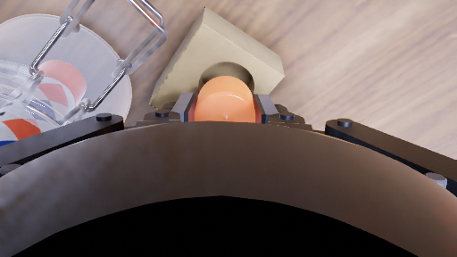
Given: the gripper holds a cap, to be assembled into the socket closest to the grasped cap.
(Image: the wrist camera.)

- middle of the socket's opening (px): (226,87)
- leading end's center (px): (225,102)
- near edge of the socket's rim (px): (227,61)
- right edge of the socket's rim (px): (254,88)
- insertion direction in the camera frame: [0.01, -0.61, 0.79]
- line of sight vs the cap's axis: 18.6°
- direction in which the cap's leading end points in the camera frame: [0.00, -0.39, 0.92]
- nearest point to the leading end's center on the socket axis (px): (226,96)
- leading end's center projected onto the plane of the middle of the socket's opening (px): (225,93)
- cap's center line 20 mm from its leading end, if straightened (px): (224,128)

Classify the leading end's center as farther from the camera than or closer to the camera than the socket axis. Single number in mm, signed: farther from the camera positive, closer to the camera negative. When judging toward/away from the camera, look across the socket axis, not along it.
3.8

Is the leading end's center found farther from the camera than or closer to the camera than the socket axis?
farther

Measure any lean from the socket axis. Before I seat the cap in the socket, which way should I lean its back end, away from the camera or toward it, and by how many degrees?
Away from the camera, by 15.2 degrees.

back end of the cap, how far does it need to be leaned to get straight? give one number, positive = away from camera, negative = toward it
+15.2°
